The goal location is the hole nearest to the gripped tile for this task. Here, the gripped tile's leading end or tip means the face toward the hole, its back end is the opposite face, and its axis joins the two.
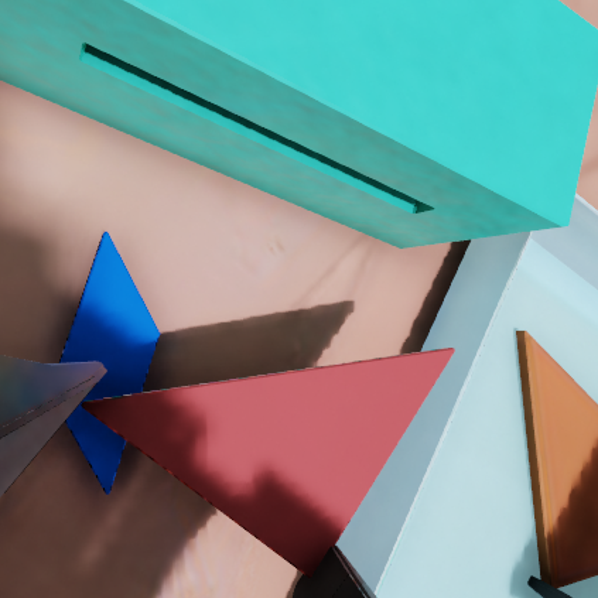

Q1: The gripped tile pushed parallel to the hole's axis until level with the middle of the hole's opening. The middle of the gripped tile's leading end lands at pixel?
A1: (338,164)

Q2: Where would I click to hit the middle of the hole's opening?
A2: (275,142)

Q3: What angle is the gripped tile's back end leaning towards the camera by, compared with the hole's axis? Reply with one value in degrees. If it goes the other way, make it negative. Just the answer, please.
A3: -1

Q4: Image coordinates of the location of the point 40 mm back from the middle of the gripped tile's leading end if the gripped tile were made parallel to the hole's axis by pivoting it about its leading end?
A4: (231,557)

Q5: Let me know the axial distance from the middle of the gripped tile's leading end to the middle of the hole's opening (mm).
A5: 49.7 mm

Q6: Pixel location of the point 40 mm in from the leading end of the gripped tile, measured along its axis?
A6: (308,561)

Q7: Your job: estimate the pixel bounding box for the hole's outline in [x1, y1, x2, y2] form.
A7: [78, 41, 436, 214]

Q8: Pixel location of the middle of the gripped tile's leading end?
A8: (281,372)

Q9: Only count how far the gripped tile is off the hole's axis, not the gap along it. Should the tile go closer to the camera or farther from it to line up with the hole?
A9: Closer

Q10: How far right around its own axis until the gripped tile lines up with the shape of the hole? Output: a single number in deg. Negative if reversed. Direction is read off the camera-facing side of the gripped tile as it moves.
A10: 11

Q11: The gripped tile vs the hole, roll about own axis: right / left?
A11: left

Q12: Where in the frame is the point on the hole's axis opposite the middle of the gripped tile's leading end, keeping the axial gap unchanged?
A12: (214,353)

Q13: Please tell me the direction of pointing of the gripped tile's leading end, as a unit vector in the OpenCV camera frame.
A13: [-0.13, -0.98, 0.12]
